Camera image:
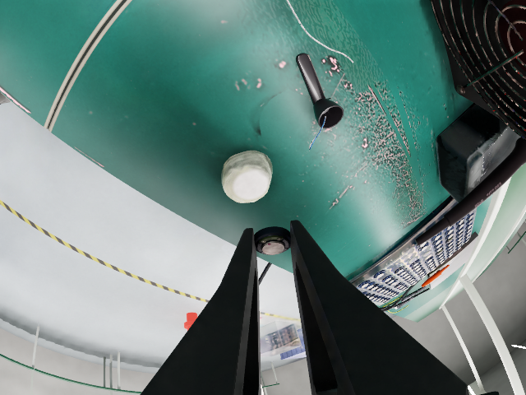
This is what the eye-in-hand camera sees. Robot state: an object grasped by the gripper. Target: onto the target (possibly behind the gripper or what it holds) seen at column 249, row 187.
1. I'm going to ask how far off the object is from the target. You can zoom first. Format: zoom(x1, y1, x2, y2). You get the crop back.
zoom(180, 130, 320, 270)
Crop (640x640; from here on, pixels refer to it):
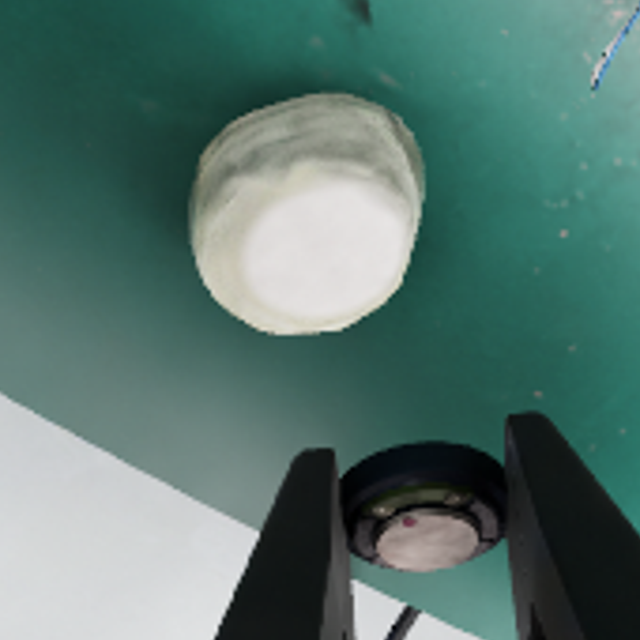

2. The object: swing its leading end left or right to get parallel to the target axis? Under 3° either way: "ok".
Left

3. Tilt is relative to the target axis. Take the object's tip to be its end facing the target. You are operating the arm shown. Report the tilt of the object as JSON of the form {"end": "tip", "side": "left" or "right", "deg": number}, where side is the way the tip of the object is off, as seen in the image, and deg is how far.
{"end": "tip", "side": "right", "deg": 9}

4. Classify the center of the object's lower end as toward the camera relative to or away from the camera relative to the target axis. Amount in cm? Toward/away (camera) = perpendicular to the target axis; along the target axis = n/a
Away, 0.46 cm

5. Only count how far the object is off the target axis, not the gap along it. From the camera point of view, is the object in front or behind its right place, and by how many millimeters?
Behind, 4.6 mm

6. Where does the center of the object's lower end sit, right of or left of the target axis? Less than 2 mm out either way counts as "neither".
Right

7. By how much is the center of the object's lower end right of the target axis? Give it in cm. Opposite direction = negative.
0.32
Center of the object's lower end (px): [422, 497]
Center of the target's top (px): [317, 262]
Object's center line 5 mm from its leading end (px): [427, 544]
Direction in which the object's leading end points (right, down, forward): [-0.06, -0.70, 0.72]
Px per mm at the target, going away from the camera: 7.3
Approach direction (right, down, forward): [-0.22, -0.65, 0.73]
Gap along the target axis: 2.94 cm
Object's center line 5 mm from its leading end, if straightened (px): [437, 541]
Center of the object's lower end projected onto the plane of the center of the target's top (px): [356, 285]
